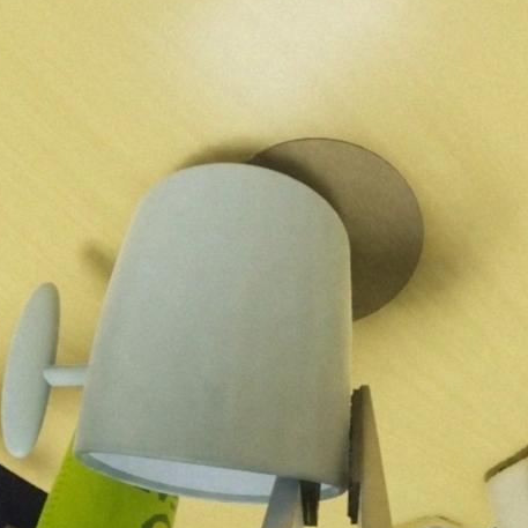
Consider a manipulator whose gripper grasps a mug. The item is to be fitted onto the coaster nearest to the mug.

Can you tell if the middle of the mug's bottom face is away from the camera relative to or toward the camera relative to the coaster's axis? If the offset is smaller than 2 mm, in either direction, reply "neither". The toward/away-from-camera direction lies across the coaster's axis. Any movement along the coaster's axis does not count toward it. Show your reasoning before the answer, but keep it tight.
Leading end at [238, 251], coaster at [315, 247]
Gap along the axis ≈ 19.3 mm
Pushed straight on, it lands at [245, 228]
Its miss has a component of 9.2 px toward the camera
Scale that way ≈ 1.9 px/mm
Offset = 9.2 / 1.9 = 4.8 mm
Answer: Toward
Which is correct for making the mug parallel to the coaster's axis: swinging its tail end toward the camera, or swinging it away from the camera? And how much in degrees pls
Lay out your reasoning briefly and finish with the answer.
If it were straight, the mug would be seen about 33° from end-on
It's seen about 49° from end-on
Its tail end leans 49 - 33 = 16° away from the camera, so its leading end points toward the camera
Answer: Toward, 16°
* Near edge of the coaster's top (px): [334, 139]
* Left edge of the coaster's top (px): [205, 232]
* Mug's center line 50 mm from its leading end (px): [222, 361]
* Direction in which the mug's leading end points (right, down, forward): [-0.01, -0.70, 0.72]
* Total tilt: 16°
